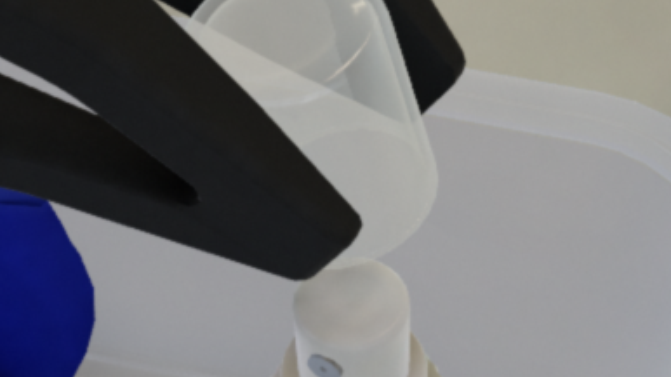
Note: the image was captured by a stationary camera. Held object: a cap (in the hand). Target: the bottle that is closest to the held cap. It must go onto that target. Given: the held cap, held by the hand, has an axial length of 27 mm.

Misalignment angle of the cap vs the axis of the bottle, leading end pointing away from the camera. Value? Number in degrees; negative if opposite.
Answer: -2

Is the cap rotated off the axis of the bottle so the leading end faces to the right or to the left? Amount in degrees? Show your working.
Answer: Leading end at [345, 196]
20 mm back along its center line: [297, 72]
If it were straight, that would be at [339, 71]
The difference has a component of 41.9 px to the left
At about 9.77 px/mm, that's 41.9 / 9.77 = 4.3 mm
Its upper end leans asin(4.3 / 20) = 12° that way, so its leading end points to the right
=> Right, 12°

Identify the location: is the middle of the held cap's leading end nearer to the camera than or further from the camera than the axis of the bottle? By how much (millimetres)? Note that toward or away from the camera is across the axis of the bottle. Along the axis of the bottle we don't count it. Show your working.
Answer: Leading end at [345, 196], bottle at [350, 298]
Gap along the axis ≈ 12.4 mm
Pushed straight on, it lands at [348, 263]
Its miss has a component of 36.0 px further from the camera
Scale that way ≈ 6.84 px/mm
Offset = 36.0 / 6.84 = 5.3 mm
=> Further, 5.3 mm
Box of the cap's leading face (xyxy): [252, 125, 438, 272]
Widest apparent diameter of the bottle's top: 116 px
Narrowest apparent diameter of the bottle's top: 92 px
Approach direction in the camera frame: [-0.03, 0.65, 0.76]
